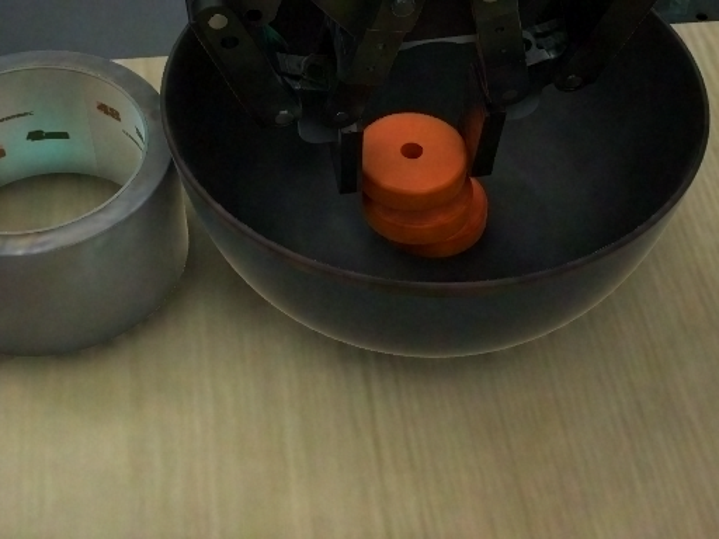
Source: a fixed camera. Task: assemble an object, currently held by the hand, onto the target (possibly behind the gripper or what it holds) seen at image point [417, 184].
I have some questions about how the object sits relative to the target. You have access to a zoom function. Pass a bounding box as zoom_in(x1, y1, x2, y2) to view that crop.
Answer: zoom_in(310, 90, 530, 310)
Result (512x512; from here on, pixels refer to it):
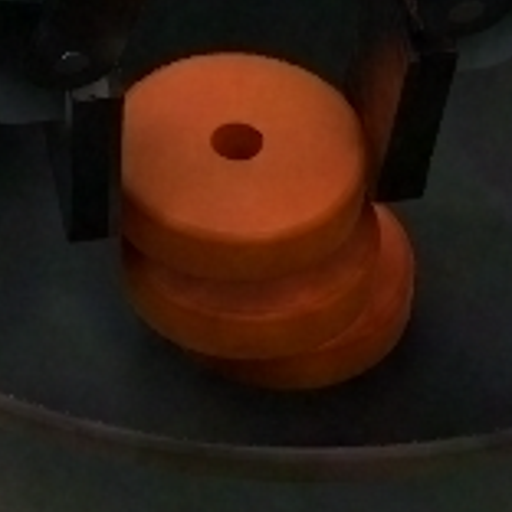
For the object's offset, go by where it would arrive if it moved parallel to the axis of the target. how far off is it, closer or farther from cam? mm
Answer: farther, 2 mm
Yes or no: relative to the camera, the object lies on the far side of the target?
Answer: Yes
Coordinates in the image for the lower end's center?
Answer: (233, 190)
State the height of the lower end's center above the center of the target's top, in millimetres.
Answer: 4
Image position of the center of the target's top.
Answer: (251, 220)
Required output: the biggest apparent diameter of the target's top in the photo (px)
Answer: 257
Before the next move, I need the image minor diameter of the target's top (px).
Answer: 175
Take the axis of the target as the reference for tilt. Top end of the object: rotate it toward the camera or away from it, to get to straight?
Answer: Away
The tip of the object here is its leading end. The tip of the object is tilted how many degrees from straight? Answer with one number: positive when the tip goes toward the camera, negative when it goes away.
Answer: -4°
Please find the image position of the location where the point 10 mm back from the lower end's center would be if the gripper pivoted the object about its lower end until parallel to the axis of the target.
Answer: (235, 139)
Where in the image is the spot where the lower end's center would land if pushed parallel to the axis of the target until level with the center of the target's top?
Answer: (232, 209)
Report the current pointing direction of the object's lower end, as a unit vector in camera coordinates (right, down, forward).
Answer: [-0.03, 0.63, 0.78]
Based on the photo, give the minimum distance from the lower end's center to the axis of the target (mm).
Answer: 4
